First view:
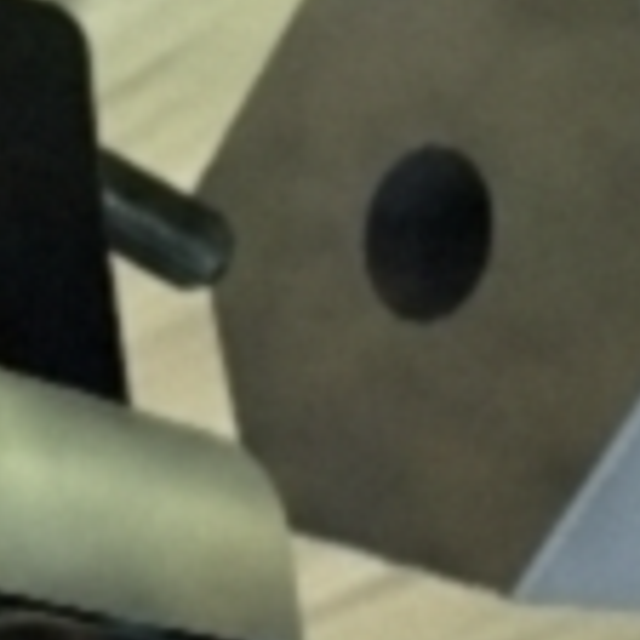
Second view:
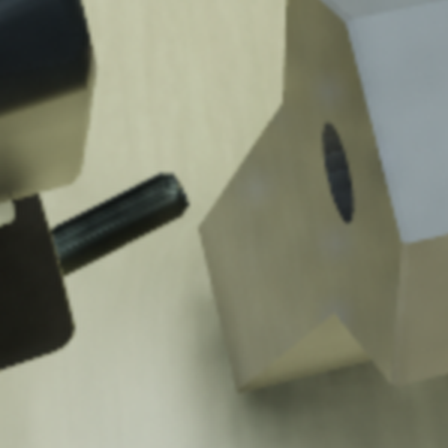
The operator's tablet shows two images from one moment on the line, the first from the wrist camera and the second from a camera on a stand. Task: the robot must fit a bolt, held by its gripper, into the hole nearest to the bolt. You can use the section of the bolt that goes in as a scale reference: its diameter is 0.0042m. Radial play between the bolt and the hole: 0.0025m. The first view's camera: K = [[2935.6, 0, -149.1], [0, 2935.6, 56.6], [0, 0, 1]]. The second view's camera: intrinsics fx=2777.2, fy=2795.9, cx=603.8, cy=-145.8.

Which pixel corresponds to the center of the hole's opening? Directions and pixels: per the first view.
(426, 233)
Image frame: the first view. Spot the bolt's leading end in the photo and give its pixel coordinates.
(215, 259)
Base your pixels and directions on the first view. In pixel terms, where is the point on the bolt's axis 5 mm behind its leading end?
(133, 214)
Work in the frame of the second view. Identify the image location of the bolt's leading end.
(181, 189)
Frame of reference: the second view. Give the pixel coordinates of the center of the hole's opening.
(337, 172)
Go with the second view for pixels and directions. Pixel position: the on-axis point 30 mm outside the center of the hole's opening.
(5, 247)
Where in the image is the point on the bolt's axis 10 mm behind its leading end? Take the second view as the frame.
(78, 242)
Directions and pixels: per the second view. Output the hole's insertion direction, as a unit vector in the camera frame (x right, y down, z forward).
[0.93, -0.18, 0.33]
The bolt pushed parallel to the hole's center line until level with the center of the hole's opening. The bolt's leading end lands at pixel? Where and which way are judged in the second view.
(341, 153)
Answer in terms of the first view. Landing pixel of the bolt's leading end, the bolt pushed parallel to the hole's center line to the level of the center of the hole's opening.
(432, 293)
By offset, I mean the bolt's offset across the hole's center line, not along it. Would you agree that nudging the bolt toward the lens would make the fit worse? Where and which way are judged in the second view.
Yes
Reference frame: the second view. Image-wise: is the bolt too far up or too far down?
Too far up
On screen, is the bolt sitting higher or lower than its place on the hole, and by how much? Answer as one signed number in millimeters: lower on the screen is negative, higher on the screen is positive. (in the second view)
+2 mm
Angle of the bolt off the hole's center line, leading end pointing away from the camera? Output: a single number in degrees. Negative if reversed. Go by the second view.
-16.1
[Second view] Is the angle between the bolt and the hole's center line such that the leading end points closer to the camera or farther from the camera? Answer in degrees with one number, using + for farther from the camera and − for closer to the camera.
-16.1
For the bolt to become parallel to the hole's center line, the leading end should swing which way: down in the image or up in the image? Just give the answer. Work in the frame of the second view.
Down
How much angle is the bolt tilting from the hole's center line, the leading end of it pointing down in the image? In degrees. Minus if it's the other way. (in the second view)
-14.5
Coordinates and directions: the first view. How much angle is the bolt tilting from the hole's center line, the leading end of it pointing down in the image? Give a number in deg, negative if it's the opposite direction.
17.9
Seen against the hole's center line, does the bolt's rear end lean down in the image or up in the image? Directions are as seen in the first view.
Up
